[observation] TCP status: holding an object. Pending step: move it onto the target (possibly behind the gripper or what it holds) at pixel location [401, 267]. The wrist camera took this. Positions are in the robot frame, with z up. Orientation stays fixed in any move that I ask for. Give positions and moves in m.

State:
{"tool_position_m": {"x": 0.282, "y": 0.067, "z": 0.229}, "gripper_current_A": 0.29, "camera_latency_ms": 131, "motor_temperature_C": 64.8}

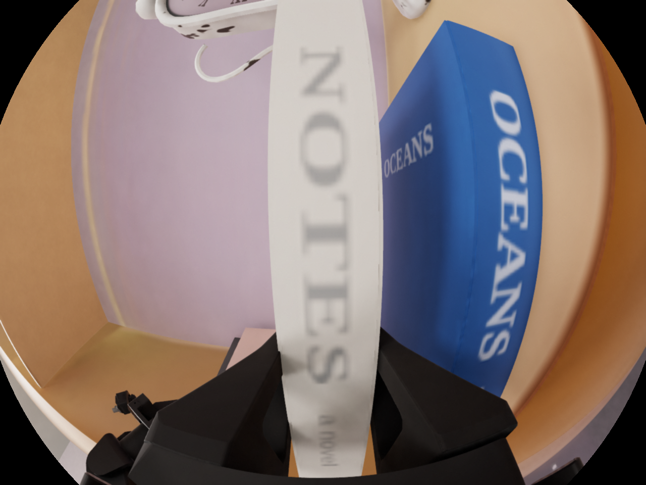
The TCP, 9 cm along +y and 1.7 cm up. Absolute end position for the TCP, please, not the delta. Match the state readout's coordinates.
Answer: {"x": 0.282, "y": 0.157, "z": 0.246}
